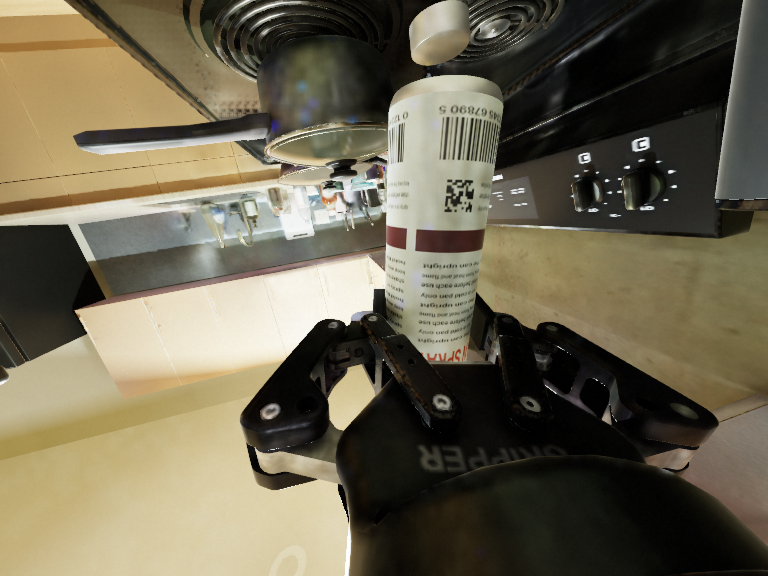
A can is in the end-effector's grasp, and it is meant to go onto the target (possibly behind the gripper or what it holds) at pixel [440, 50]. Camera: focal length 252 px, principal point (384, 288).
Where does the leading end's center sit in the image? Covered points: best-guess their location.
(444, 98)

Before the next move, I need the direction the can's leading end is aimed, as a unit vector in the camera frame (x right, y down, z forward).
[0.02, -0.94, -0.33]

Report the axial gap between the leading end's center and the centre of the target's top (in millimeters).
19.0 mm

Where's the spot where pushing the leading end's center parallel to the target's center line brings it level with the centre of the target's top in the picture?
(441, 49)

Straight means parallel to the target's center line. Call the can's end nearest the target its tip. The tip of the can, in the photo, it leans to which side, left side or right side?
right

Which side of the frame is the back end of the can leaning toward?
Left
